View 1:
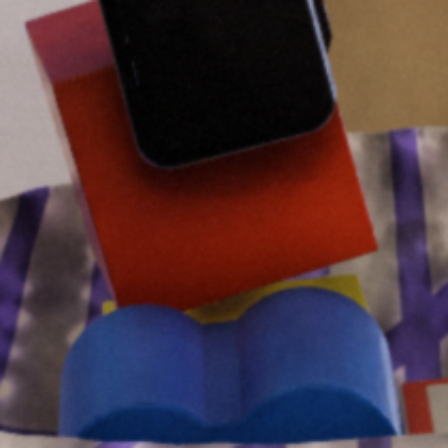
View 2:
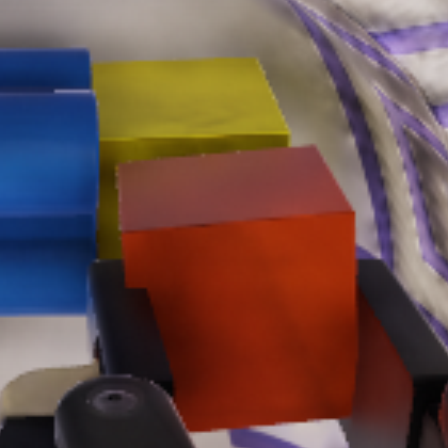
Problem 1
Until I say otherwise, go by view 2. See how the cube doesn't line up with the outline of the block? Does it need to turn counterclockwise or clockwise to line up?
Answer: clockwise

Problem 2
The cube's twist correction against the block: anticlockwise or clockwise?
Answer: The twist correction is clockwise.

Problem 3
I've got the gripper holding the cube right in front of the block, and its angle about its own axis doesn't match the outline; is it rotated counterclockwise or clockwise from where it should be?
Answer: It's rotated 4° counterclockwise from where it should be.

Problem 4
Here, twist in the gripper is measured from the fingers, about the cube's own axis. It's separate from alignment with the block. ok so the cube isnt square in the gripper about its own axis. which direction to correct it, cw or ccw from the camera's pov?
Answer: cw

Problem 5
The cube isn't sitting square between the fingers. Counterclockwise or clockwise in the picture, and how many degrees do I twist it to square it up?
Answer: Clockwise, 7°

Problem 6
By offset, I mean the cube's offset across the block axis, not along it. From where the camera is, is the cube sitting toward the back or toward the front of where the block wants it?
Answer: back

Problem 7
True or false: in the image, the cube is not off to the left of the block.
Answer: True

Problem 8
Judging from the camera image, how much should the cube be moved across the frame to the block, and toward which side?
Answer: 4 mm toward the left

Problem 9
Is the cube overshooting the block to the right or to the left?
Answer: right

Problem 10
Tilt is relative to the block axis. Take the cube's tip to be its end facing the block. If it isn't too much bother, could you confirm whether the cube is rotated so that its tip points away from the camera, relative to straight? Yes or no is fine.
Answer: Yes
